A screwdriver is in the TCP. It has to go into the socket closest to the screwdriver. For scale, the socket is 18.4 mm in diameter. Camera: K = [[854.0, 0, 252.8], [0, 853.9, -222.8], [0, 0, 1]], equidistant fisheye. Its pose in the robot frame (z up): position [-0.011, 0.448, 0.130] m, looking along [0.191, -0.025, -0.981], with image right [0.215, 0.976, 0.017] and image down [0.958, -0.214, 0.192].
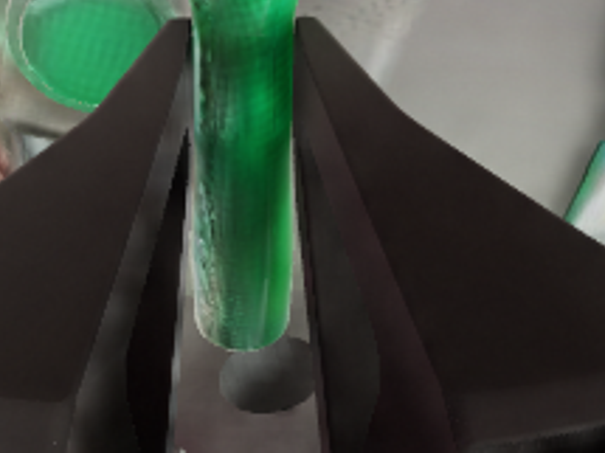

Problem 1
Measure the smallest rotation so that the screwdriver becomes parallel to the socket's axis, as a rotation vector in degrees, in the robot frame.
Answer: [0, 0, 13]
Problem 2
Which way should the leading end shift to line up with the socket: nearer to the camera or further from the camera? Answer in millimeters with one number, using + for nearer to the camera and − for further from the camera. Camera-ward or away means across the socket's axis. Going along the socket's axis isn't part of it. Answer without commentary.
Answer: 0.7
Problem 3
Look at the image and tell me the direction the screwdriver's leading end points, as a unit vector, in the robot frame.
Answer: [0.97, -0.23, 0.00]
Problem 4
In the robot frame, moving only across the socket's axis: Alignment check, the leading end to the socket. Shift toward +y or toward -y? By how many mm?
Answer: 2.4 mm +y
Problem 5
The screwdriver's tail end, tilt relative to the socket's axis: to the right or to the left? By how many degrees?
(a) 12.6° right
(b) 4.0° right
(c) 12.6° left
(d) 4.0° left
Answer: a
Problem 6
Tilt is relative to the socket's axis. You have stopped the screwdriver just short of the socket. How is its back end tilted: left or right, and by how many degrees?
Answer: Right, 12.6°
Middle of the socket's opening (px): [271, 373]
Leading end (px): [242, 333]
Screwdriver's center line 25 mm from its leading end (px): [242, 226]
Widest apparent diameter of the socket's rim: 106 px
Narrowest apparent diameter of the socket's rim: 76 px
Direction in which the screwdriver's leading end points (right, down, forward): [-0.01, 0.98, 0.19]
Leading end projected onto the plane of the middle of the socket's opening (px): [257, 374]
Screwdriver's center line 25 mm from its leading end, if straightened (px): [205, 228]
